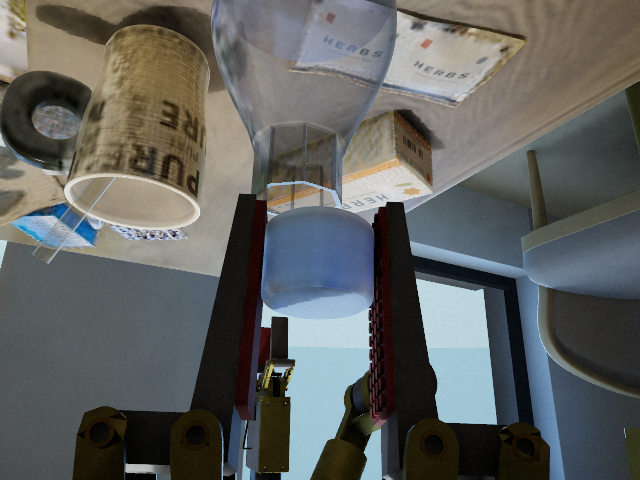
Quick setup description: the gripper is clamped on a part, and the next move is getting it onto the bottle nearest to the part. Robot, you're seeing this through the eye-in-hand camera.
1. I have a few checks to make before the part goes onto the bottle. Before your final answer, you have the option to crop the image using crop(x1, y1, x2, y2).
crop(220, 130, 420, 330)
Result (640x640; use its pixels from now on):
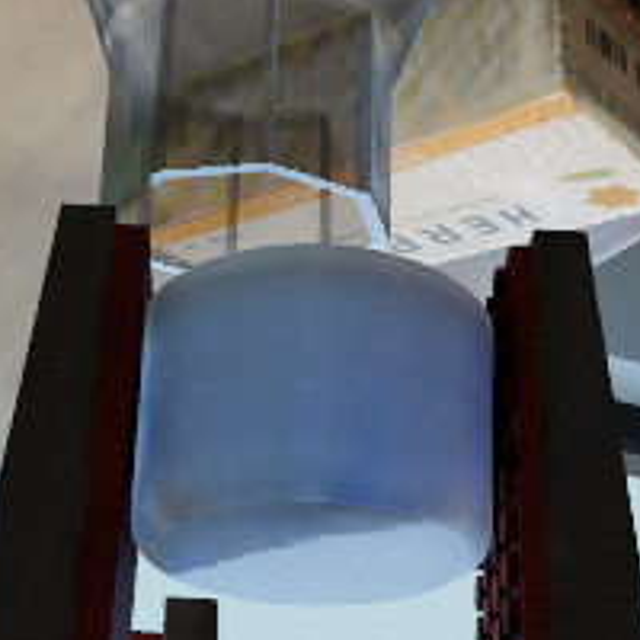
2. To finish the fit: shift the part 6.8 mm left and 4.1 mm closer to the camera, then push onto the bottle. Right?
No. Tilt the part's rear end 5° farther from the camera, pivoting on its leading end. Then make that move, and slide it straight on.
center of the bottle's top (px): (246, 230)
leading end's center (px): (317, 325)
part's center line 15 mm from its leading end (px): (313, 477)
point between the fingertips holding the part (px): (317, 312)
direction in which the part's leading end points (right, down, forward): [0.03, -0.89, 0.45]
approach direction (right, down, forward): [0.02, -0.93, 0.36]
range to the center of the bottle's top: 14.8 cm
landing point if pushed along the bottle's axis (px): (319, 252)
